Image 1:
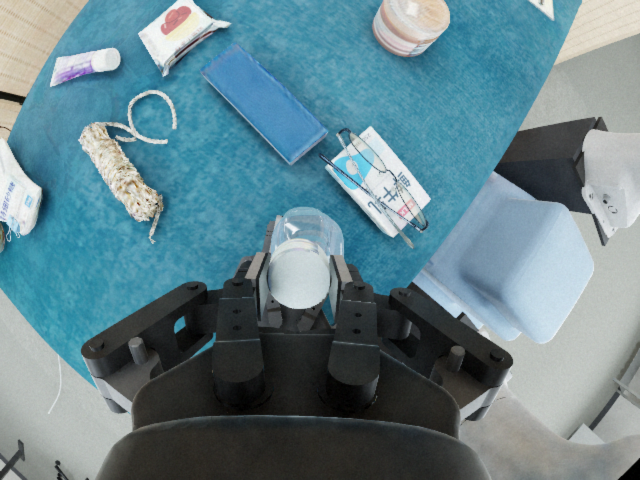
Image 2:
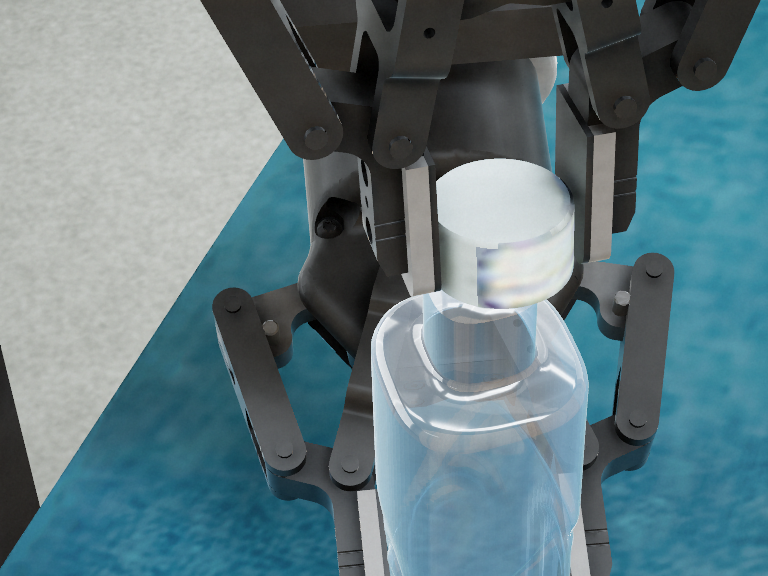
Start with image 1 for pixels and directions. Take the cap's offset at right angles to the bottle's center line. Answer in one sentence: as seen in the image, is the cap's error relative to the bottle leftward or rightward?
Its error is leftward.
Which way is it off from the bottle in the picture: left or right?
Left
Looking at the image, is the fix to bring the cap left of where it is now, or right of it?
The fix is to bring it right.
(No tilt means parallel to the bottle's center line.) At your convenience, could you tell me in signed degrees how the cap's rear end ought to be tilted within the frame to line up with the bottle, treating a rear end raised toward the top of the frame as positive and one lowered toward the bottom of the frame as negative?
+7.6°
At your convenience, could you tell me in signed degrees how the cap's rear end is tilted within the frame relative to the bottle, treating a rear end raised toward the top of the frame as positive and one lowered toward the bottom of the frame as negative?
-7.6°
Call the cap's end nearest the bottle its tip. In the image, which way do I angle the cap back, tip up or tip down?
Tip down
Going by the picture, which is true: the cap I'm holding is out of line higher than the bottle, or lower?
lower
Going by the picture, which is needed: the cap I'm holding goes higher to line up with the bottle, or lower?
higher
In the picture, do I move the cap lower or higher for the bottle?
Move it higher in the picture.
